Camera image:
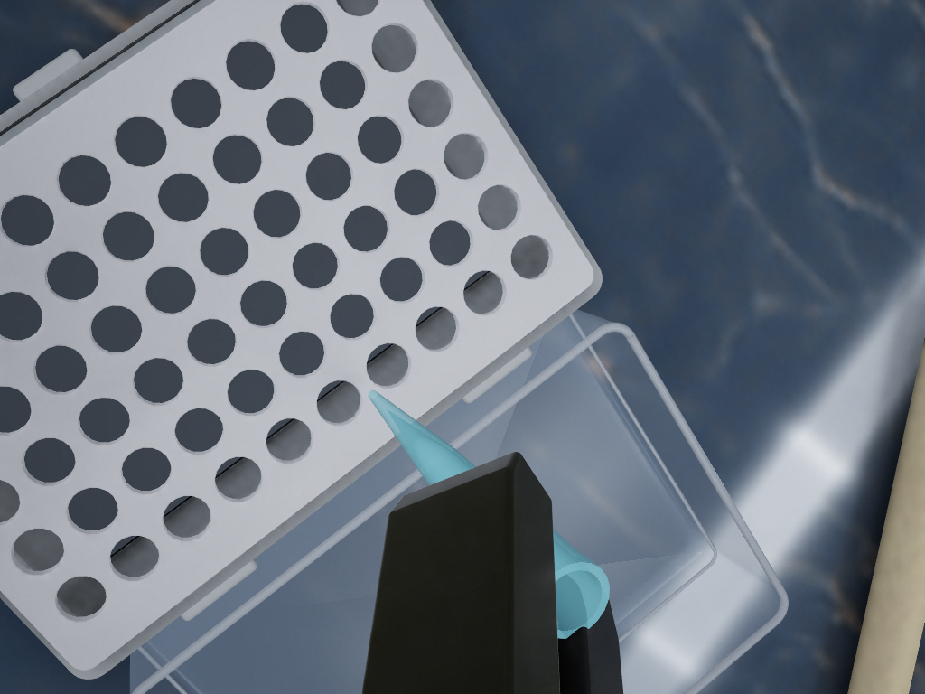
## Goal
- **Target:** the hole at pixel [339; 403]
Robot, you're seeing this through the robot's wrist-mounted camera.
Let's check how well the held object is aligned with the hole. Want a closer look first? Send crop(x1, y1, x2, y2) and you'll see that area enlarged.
crop(250, 320, 430, 500)
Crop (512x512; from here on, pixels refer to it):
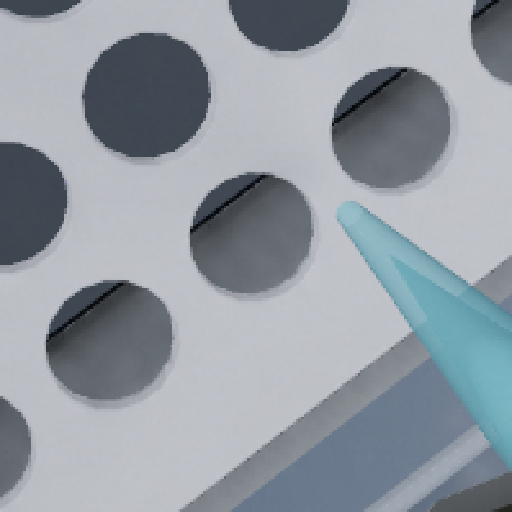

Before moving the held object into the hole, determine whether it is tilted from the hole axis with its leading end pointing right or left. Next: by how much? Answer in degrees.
7° left

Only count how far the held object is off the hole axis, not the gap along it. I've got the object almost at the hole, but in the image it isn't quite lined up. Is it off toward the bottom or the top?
top

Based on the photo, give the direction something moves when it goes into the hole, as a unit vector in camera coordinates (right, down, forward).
[-0.28, -0.16, 0.95]

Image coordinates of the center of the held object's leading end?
(348, 212)

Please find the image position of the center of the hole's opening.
(255, 237)

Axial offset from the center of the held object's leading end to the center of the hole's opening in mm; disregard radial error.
3.4 mm

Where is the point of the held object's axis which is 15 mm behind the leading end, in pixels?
(436, 302)

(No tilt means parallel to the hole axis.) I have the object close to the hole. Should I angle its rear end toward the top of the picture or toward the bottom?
Top

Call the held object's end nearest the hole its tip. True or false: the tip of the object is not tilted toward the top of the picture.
False

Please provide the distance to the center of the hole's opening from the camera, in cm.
17.8 cm

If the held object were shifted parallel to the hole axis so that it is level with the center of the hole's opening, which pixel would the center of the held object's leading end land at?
(337, 201)
